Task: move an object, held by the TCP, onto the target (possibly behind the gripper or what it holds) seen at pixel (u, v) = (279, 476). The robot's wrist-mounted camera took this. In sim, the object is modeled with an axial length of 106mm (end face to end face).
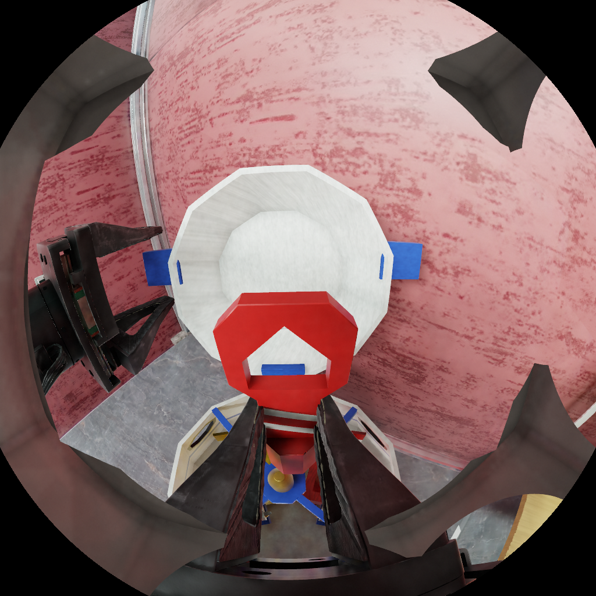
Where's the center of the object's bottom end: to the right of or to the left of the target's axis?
right
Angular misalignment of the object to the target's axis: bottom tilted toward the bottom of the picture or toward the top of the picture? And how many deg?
6° down
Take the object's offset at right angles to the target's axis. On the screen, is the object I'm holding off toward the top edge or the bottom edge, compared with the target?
top
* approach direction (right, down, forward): [0.01, 0.81, 0.58]
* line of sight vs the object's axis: 22°
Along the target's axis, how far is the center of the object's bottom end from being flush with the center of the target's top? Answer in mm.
Unclear when looking along the axis: probably 5 to 22 mm. A look from the side would settle it.
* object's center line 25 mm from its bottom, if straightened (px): (291, 442)
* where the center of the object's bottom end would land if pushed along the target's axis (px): (293, 460)
